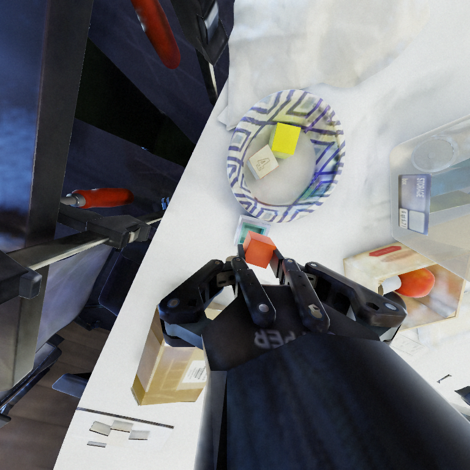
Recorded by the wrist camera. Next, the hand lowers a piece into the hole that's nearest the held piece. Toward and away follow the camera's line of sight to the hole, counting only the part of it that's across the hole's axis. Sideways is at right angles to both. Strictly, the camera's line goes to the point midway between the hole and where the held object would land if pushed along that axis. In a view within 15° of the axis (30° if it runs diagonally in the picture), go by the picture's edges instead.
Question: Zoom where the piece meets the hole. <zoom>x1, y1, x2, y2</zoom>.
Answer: <zoom>180, 180, 280, 280</zoom>
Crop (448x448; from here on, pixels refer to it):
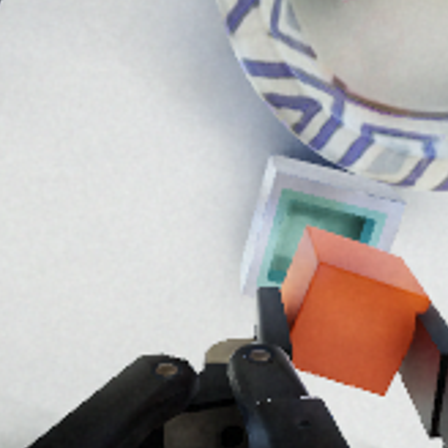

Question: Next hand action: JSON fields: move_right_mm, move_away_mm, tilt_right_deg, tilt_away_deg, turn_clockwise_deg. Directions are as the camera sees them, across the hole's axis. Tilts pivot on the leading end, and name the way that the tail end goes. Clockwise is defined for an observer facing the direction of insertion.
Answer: {"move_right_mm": -0.6, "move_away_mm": 0.1, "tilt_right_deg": 0, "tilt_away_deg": 0, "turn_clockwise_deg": -5}

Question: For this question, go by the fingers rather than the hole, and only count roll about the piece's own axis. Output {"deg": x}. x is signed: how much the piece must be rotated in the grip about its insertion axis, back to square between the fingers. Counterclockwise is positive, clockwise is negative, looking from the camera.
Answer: {"deg": 17}

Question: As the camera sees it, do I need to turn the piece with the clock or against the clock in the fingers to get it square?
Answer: against
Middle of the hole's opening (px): [320, 250]
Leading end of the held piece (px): [335, 285]
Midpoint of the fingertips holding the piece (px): [337, 320]
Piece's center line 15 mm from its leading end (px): [344, 306]
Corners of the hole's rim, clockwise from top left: [288, 198], [376, 219], [350, 299], [265, 280]
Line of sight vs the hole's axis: 20°
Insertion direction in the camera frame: [-0.01, -0.32, 0.95]
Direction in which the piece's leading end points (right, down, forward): [-0.01, -0.32, 0.95]

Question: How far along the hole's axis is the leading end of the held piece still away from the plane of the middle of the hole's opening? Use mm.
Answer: Hard to tell from this far: probably 15 to 37 mm. A closer look would settle it.
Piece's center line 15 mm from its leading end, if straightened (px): [344, 306]
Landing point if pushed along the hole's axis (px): [321, 249]
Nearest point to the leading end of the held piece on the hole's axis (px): [333, 286]
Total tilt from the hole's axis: 0°
